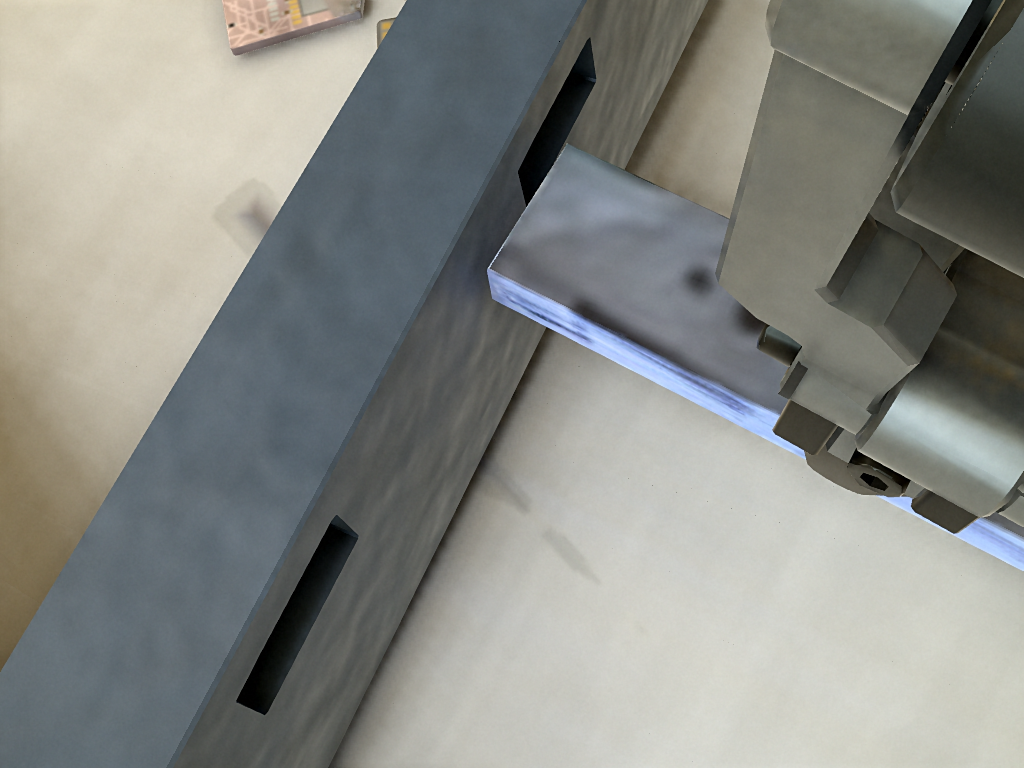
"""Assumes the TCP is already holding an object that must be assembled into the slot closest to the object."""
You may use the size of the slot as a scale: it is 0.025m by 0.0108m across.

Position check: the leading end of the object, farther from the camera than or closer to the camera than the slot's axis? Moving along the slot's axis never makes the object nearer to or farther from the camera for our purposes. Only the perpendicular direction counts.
closer

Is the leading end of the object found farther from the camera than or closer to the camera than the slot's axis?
closer

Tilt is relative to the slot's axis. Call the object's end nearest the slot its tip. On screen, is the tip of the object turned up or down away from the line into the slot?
up

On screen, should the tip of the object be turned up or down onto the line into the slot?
down

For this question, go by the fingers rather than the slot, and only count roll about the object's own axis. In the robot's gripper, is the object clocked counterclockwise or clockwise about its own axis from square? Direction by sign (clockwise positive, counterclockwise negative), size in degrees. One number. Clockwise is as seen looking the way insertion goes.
+1

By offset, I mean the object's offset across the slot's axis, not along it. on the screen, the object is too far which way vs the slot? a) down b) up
a

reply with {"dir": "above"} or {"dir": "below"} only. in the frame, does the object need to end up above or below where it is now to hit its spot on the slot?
{"dir": "above"}

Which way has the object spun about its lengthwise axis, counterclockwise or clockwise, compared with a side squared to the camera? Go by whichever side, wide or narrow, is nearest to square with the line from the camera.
clockwise
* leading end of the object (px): (528, 219)
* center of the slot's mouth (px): (559, 123)
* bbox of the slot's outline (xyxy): [517, 32, 596, 213]
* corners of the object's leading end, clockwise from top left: (566, 140), (569, 176), (489, 298), (482, 266)
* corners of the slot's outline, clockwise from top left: (590, 32), (596, 81), (527, 213), (517, 170)
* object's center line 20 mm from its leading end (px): (655, 277)
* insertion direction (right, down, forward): [-0.90, -0.34, 0.29]
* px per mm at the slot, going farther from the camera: 2.3
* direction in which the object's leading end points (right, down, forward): [-0.86, -0.43, 0.28]
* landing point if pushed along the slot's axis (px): (514, 214)
